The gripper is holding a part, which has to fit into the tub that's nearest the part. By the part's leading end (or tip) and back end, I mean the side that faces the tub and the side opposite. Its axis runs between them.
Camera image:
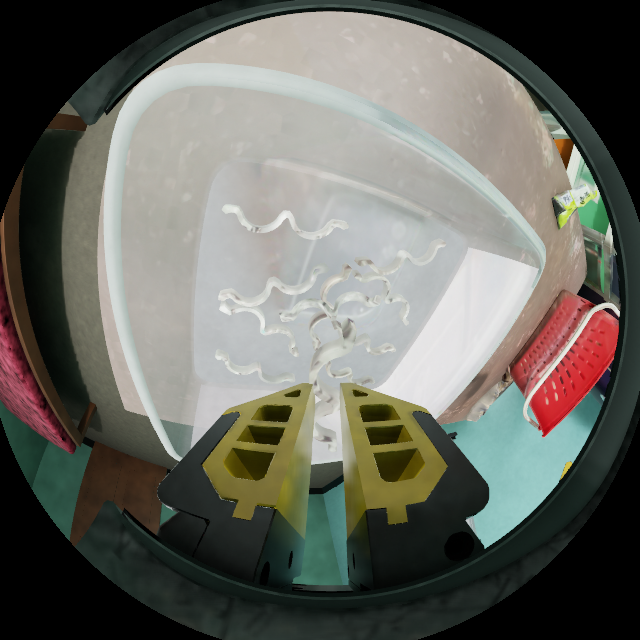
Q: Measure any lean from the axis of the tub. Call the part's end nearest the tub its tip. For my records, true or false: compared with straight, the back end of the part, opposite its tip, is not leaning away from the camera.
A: True
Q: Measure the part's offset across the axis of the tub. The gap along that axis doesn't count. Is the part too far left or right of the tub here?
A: left
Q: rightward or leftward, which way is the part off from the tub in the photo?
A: leftward
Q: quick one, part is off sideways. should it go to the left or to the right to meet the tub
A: to the right
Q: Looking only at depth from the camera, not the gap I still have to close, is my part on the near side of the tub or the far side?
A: It's on the near side.
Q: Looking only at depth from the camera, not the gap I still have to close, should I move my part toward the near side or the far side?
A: Toward the far side.
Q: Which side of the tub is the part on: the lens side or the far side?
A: the lens side
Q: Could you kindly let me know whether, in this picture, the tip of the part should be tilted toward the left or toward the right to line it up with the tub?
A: The tip should be tilted toward the left.
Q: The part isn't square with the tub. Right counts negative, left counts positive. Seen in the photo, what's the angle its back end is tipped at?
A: 10°
